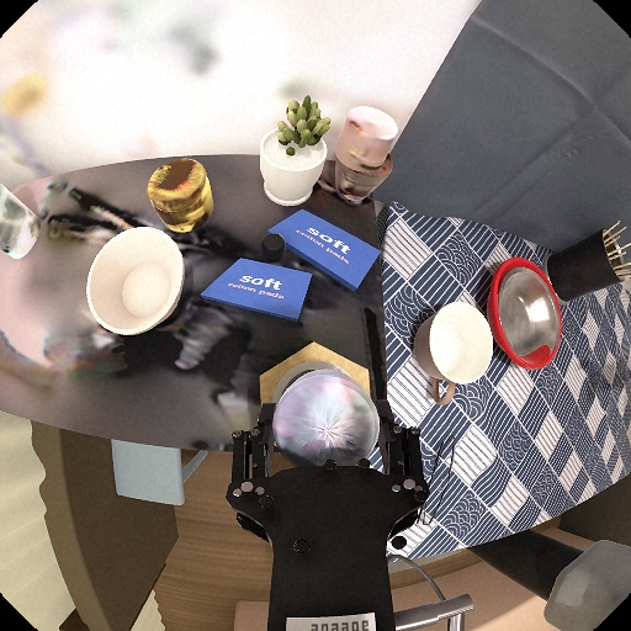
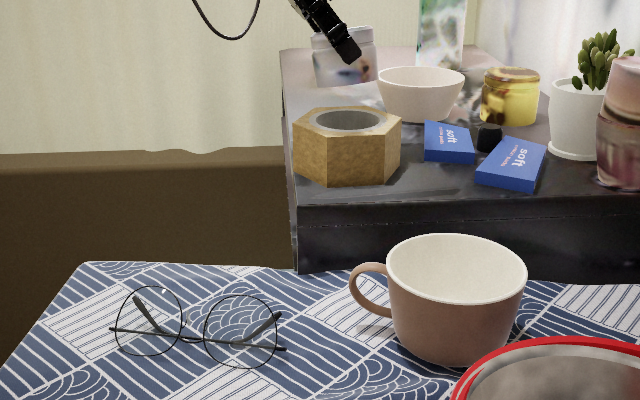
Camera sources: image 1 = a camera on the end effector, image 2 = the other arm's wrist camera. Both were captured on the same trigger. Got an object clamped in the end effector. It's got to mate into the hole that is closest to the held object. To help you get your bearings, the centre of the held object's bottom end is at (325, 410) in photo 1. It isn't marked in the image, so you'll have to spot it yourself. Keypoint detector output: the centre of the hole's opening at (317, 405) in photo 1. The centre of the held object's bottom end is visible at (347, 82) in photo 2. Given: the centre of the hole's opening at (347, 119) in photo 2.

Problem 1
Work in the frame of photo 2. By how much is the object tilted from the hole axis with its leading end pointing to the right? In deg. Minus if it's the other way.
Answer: 7.7
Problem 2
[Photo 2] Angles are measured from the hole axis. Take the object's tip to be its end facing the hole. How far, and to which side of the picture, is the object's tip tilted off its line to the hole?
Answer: 7.7° to the right
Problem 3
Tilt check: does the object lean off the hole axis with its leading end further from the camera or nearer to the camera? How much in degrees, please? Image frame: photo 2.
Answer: nearer, 9.5°
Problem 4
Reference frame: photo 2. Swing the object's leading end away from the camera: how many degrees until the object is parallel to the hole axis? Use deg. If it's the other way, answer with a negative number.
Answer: 9.5
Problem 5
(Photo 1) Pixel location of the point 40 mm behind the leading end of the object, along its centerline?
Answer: (326, 425)
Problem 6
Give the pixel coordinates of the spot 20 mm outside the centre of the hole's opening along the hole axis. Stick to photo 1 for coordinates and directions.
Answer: (322, 407)
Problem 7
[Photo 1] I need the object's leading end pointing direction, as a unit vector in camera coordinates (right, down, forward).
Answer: [0.02, 0.10, 0.99]
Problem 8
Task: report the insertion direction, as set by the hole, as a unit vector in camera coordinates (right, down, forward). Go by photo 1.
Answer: [-0.16, 0.21, 0.96]
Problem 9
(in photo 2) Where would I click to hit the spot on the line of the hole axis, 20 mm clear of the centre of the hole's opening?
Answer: (347, 99)
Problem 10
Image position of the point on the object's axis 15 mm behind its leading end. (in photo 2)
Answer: (345, 66)
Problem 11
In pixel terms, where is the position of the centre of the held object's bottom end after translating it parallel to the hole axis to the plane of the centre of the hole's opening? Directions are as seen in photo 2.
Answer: (347, 119)
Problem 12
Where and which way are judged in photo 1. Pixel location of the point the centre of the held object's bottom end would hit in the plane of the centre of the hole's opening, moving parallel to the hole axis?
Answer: (316, 405)
